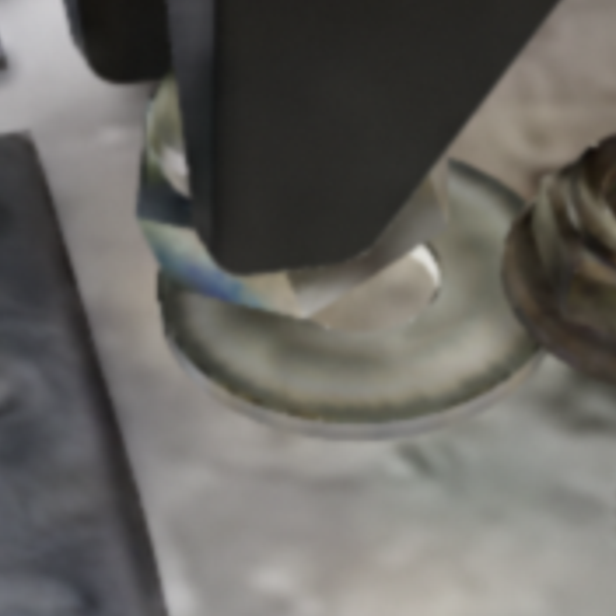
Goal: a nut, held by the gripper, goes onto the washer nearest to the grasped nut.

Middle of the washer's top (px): [360, 274]
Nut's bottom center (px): [309, 200]
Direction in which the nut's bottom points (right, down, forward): [0.28, 0.54, 0.80]
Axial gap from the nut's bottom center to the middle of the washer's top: 6.3 mm
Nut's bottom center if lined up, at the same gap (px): [358, 204]
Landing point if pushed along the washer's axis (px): [312, 269]

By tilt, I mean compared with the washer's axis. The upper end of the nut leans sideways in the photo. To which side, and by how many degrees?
Left, 15.7°

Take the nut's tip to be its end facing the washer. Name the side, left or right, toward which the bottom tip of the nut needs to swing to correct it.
left

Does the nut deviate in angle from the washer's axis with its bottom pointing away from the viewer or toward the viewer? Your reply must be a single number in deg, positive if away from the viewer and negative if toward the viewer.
0.9

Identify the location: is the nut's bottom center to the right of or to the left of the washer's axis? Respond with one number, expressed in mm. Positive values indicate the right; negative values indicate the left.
-3.4
